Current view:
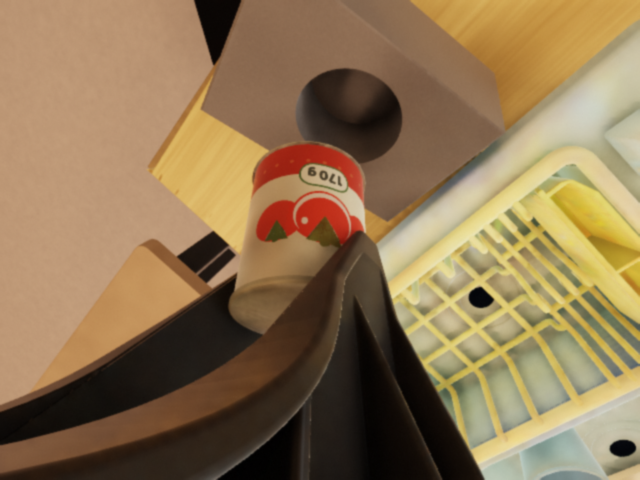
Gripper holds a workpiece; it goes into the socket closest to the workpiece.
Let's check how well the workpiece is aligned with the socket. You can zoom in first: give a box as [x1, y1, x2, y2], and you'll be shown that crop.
[220, 30, 550, 360]
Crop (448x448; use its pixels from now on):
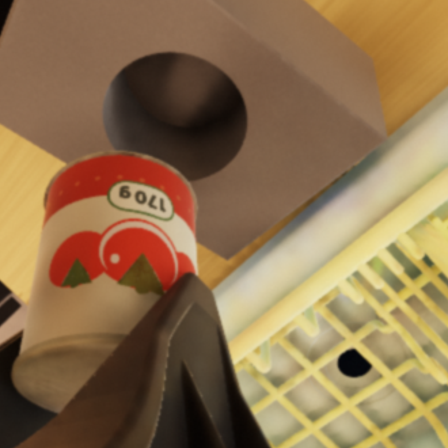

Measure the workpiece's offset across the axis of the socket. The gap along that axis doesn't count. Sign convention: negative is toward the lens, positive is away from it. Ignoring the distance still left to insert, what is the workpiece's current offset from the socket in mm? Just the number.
11.4

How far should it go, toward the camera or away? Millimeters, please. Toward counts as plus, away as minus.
+11.4 mm

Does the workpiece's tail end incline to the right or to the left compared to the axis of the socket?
Right

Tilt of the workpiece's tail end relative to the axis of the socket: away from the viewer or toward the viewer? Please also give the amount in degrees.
Away, 1°

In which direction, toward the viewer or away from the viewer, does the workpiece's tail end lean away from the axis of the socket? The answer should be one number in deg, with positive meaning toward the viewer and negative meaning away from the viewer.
-1

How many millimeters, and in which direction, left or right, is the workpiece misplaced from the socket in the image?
8.2 mm, left

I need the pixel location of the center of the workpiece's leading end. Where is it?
[120, 211]

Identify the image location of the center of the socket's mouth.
[173, 124]

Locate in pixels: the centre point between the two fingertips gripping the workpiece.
[115, 307]

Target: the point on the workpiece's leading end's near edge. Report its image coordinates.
[136, 152]

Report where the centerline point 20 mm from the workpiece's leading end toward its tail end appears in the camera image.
[117, 263]

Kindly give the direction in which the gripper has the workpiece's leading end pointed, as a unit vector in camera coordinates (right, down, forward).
[0.03, -0.82, 0.57]

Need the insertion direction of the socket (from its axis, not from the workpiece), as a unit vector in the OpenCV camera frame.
[0.20, -0.77, 0.61]

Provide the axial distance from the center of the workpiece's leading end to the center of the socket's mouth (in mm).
34.3 mm

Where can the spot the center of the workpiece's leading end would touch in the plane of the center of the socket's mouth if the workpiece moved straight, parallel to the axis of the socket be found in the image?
[142, 144]
